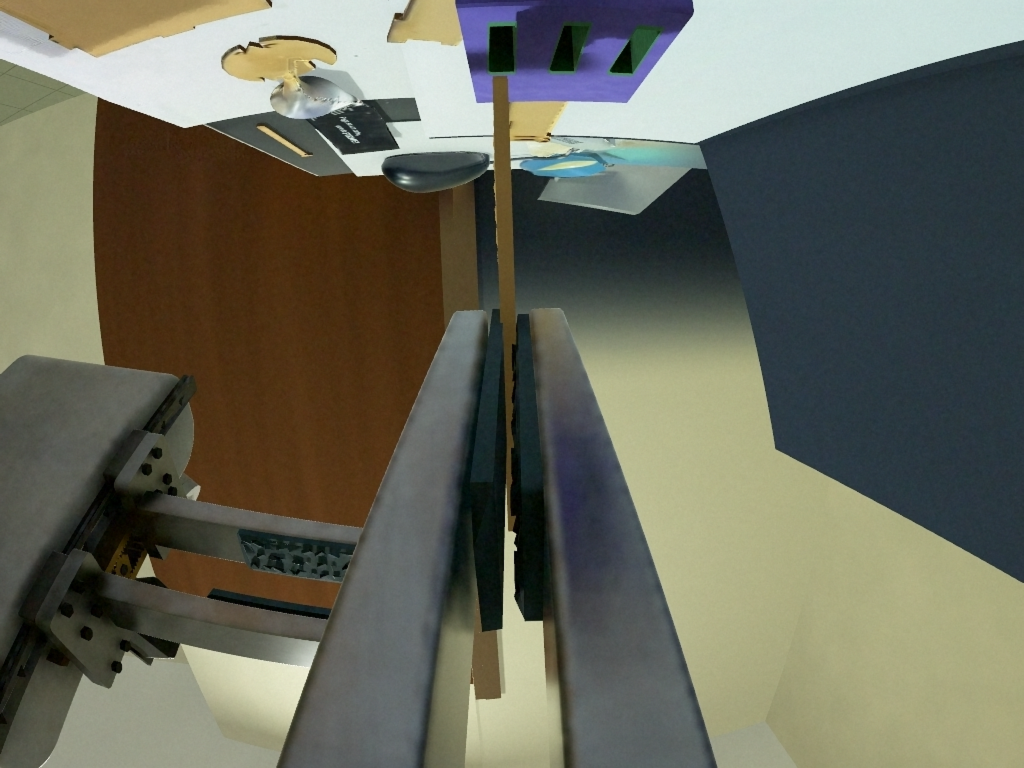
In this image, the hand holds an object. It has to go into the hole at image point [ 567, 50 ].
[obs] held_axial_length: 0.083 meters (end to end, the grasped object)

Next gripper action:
Move the object 13 mm to the right and 5 mm away from the viewer. Then guide it straight in.
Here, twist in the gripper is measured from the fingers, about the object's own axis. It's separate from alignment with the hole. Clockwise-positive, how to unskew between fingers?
-2°
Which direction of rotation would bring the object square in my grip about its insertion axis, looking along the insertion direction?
Counterclockwise
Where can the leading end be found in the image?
(500,85)
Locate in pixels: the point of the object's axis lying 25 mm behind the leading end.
(504,216)
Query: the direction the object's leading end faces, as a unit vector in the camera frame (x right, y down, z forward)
[-0.03, -0.97, -0.22]
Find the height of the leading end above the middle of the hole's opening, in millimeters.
9
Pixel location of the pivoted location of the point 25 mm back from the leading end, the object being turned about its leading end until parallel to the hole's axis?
(503,216)
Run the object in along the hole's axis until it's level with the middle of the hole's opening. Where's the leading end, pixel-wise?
(498,43)
